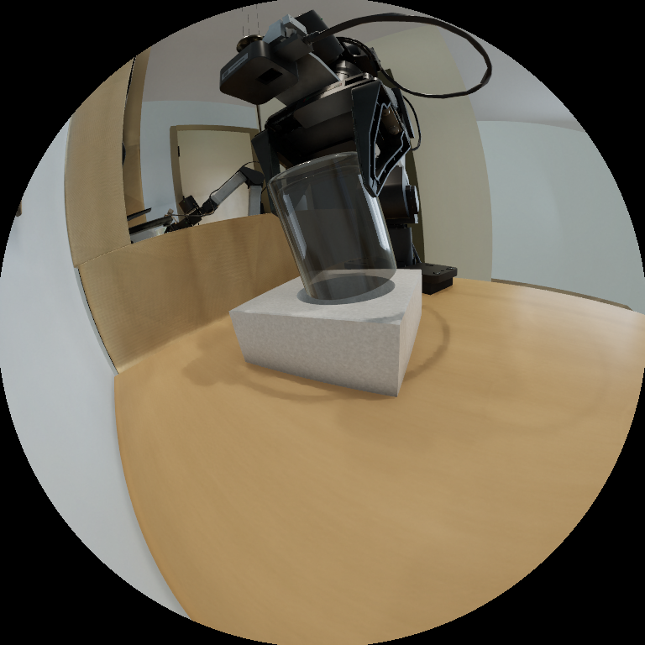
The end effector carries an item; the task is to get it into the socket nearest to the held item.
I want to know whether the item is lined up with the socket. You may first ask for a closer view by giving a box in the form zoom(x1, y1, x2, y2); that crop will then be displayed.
zoom(270, 110, 500, 340)
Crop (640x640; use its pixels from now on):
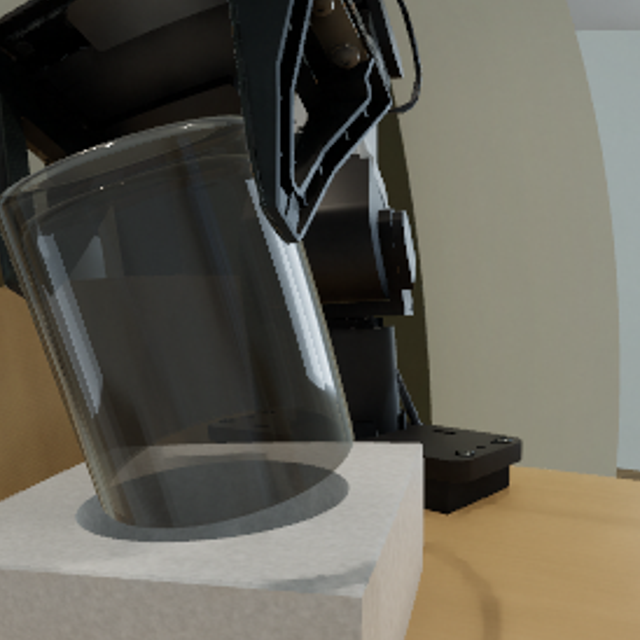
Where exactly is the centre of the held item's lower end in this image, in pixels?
(223, 457)
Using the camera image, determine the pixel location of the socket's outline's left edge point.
(77, 509)
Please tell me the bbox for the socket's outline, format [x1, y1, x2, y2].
[76, 460, 349, 542]
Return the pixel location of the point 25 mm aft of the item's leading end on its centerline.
(198, 373)
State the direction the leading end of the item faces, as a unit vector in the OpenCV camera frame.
[0.32, 0.79, 0.53]
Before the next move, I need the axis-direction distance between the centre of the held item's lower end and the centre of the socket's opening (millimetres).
9.4 mm
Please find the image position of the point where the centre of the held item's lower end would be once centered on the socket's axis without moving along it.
(207, 460)
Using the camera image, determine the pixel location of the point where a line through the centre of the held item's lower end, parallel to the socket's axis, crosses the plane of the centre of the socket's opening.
(227, 490)
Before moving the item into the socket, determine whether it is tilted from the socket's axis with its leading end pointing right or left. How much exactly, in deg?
Right, 9°
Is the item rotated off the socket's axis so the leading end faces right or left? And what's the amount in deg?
Right, 9°
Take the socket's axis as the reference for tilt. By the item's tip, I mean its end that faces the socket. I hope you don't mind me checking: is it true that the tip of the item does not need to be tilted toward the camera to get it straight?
No
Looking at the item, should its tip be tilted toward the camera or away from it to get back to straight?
toward
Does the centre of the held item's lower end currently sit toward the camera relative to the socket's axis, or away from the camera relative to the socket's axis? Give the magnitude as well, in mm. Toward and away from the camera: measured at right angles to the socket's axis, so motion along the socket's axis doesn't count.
Can't tell exactly from this view: probably between 4.0 mm toward and 7.0 mm away. I'd look again from closer, or from another side.
